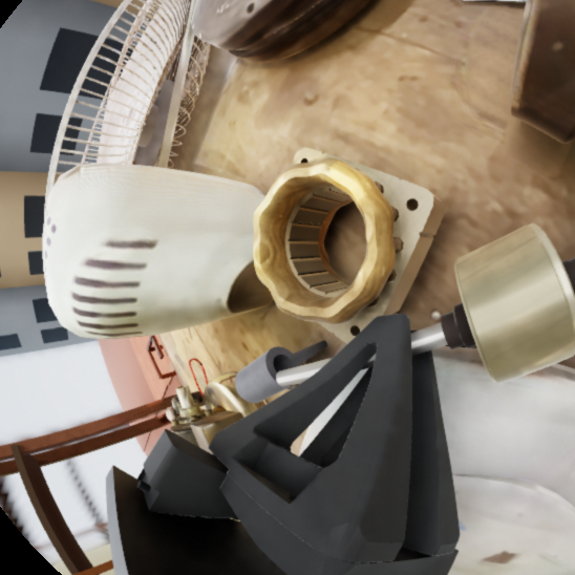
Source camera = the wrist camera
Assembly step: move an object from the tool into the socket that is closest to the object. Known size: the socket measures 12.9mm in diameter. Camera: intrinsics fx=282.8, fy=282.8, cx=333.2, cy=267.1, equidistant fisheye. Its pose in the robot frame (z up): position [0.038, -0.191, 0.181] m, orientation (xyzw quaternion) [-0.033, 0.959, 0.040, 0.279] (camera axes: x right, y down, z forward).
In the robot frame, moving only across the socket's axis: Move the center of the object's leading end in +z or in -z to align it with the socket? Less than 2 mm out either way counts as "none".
-z
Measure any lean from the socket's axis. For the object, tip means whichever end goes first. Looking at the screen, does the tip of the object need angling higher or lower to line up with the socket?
Lower
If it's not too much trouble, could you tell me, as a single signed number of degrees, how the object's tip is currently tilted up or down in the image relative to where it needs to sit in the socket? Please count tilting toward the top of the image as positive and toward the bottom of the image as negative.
+11°
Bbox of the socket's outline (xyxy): [273, 354, 294, 377]
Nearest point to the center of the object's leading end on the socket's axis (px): [285, 364]
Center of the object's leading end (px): [280, 378]
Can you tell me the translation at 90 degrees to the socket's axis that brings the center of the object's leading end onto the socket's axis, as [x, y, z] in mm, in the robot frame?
[3.5, -4.2, -7.3]
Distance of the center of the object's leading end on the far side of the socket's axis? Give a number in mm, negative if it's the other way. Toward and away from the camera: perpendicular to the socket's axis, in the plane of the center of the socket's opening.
-7.6
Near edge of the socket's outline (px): [275, 370]
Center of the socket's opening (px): [283, 365]
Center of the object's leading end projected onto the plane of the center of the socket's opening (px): [279, 379]
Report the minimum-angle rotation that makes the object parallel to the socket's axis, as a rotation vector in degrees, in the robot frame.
[0, 0, 12]
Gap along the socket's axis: 1.3 mm
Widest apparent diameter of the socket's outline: 25 px
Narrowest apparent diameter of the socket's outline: 18 px
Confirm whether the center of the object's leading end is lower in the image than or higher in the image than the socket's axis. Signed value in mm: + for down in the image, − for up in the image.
+4.9
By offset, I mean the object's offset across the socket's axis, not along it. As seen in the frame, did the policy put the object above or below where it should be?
Below
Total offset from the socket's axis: 9.1 mm
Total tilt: 12 deg
